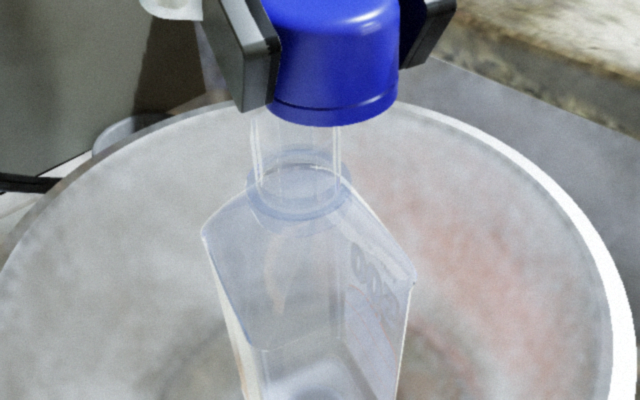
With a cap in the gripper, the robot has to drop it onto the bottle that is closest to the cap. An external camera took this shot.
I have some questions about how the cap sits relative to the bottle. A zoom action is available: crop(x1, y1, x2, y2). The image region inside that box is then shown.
crop(140, 0, 460, 320)
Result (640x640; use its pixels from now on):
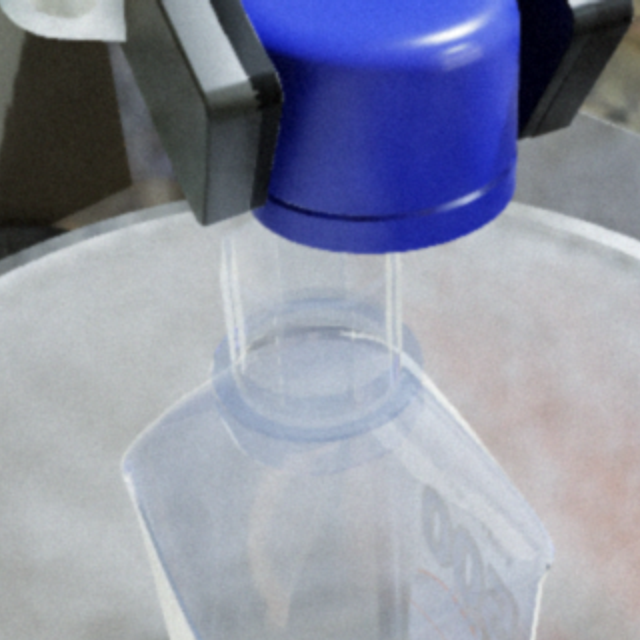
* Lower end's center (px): x=379, y=181
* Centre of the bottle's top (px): x=310, y=253
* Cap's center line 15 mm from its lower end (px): x=373, y=56
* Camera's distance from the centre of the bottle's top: 14.7 cm
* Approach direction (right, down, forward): [0.03, 0.73, 0.68]
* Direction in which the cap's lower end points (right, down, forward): [0.06, 0.76, 0.64]
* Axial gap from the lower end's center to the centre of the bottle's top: 18.4 mm
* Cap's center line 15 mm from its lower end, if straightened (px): x=377, y=59
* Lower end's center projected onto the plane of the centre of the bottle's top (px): x=381, y=305

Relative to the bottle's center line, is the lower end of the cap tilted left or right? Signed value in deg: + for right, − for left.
1

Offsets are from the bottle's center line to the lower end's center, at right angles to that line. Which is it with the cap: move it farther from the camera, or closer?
Move it farther from the camera, 12.3 mm.

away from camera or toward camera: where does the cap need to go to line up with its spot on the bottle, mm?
away from camera, 12.3 mm

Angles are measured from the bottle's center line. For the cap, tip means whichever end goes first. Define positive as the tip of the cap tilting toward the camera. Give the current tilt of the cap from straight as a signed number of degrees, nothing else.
3

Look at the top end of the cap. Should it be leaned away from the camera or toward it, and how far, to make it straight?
Toward the camera, 3 degrees
